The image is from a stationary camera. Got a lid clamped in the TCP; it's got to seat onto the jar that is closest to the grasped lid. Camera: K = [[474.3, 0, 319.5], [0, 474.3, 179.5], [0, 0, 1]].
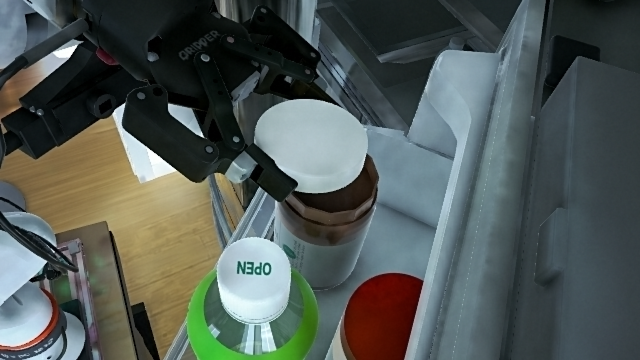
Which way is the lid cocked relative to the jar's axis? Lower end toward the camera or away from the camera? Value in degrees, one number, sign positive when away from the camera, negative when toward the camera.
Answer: -7

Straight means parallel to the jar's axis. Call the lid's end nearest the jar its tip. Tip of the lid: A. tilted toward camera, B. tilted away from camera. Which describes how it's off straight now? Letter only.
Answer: A

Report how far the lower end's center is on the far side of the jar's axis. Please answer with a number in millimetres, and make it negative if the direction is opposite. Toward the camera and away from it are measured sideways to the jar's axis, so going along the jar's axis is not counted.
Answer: 3.9
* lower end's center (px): [309, 151]
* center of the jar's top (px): [331, 173]
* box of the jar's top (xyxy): [282, 136, 378, 214]
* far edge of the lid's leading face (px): [316, 116]
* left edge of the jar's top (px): [283, 165]
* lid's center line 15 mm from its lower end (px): [312, 134]
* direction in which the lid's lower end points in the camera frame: [-0.13, 0.67, 0.73]
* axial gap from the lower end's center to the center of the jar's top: 14.9 mm
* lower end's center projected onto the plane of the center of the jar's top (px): [307, 164]
